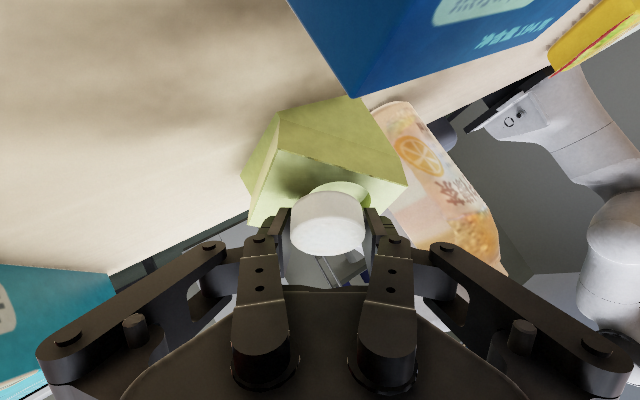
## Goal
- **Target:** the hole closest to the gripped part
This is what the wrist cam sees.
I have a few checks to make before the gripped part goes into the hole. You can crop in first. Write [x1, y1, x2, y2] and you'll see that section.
[250, 120, 410, 280]
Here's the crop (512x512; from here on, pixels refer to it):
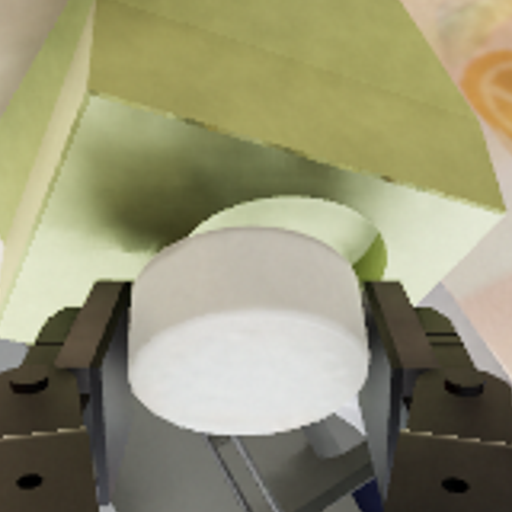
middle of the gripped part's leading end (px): (244, 296)
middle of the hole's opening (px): (280, 269)
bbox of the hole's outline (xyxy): [174, 196, 387, 329]
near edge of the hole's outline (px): (277, 197)
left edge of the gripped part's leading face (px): (131, 304)
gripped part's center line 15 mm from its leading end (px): (248, 372)
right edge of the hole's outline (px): (387, 261)
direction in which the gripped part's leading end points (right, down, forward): [-0.03, -0.78, 0.62]
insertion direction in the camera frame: [-0.03, -0.78, 0.63]
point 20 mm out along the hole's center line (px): (288, 358)
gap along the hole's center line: 13.4 mm
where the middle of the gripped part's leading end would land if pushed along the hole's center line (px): (241, 237)
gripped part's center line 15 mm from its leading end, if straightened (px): (248, 371)
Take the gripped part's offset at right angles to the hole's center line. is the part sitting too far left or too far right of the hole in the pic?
too far left
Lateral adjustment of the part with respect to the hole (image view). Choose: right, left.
Right
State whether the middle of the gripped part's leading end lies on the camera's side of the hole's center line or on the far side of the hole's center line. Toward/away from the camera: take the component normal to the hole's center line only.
camera's side
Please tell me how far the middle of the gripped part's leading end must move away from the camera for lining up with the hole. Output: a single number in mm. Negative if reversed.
+10.2
